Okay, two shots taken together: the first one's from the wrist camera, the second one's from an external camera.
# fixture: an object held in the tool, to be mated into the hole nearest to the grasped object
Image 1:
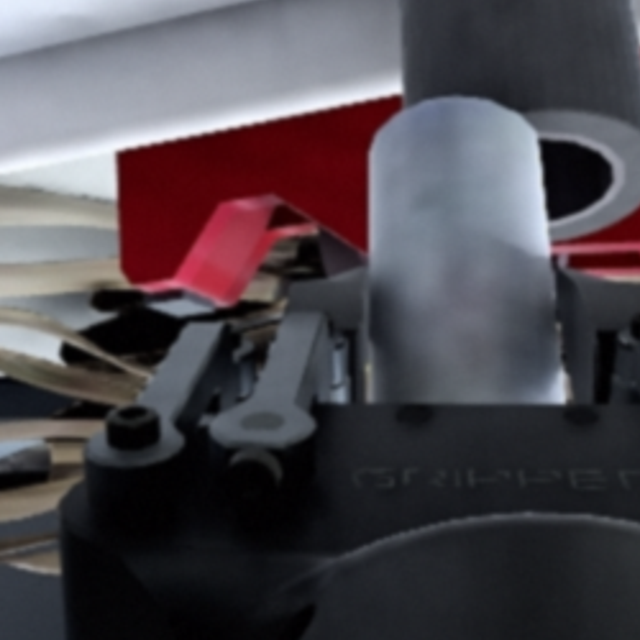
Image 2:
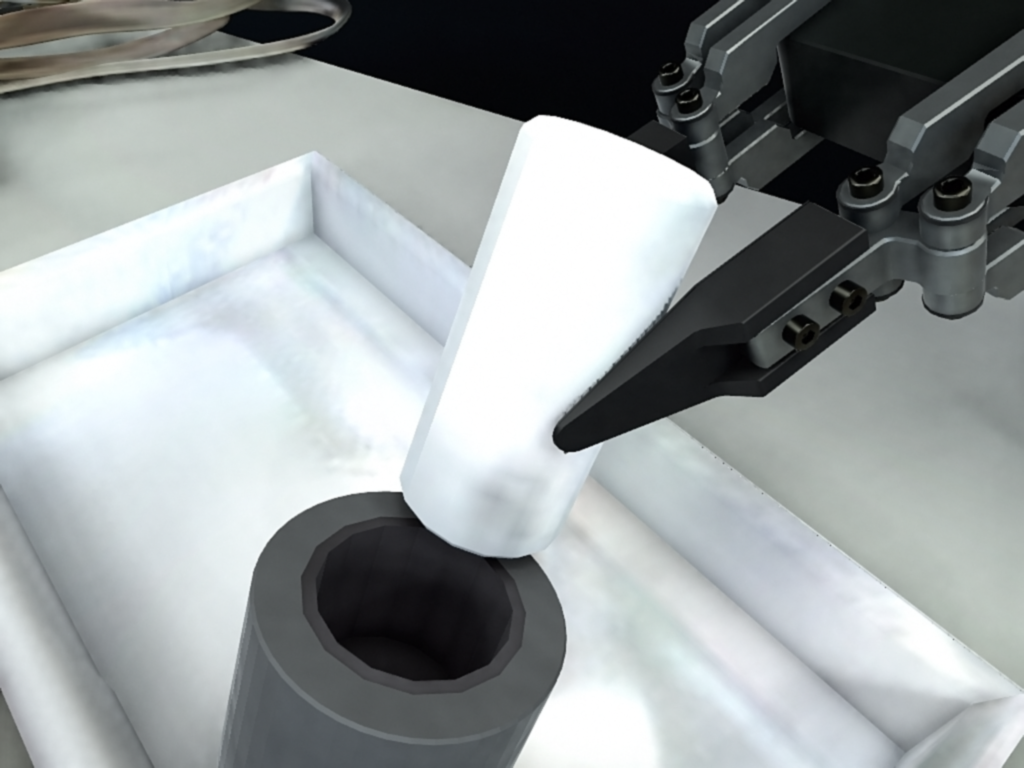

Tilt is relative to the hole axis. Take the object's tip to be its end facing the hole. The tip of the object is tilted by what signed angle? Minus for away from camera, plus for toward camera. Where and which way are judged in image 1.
-3.1°
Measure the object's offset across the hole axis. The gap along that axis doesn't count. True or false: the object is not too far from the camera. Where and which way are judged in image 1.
True
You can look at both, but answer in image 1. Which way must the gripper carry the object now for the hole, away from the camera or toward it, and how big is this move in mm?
Away from the camera, 23.0 mm.
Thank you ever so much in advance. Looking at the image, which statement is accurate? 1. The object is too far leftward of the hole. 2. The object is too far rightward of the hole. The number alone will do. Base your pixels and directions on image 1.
1
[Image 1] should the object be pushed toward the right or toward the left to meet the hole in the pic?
toward the right
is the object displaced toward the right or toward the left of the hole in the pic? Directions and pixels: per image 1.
toward the left
